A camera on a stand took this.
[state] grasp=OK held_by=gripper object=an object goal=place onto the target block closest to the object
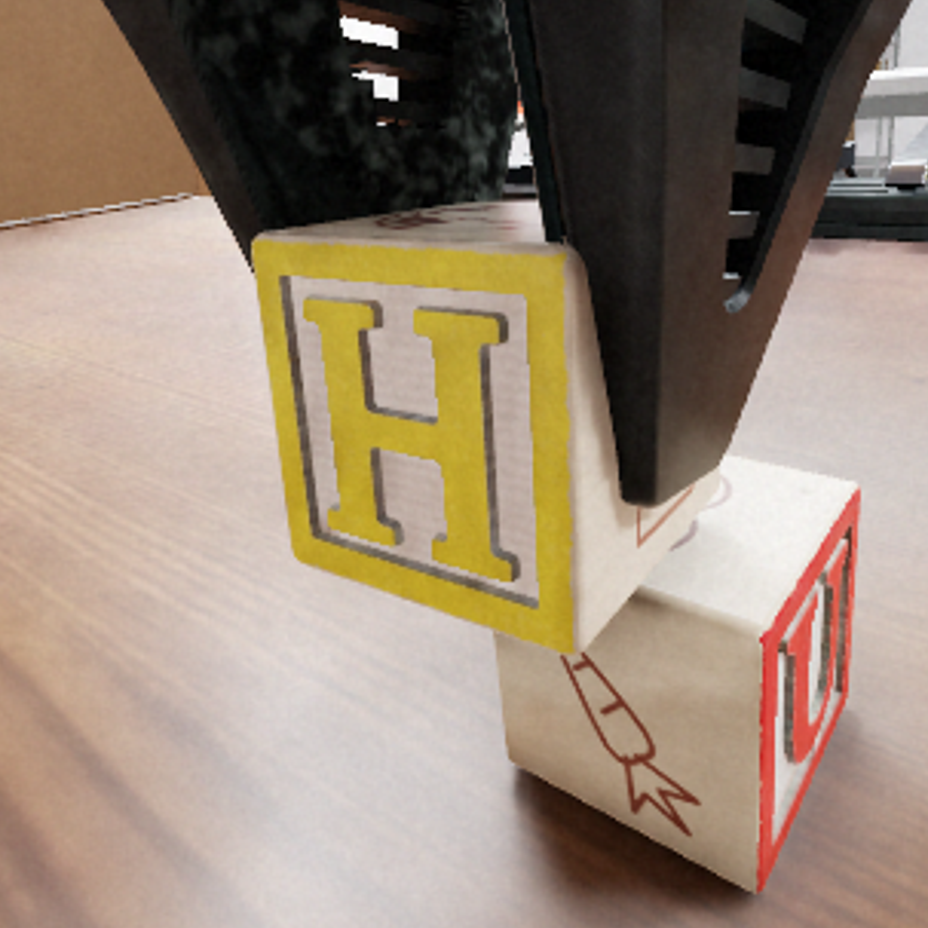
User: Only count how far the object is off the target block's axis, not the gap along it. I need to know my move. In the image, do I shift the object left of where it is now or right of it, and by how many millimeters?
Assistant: Right of it, 15.9 mm
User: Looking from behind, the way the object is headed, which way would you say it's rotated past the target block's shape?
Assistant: Counterclockwise.
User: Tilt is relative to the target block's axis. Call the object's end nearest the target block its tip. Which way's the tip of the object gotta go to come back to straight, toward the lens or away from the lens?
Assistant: Away
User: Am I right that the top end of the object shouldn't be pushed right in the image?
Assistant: Yes
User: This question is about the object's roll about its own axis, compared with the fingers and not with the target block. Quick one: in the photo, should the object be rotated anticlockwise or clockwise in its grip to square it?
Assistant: It should be rotated clockwise in its grip.
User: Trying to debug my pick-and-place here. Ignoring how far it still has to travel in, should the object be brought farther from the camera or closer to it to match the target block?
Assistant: Farther
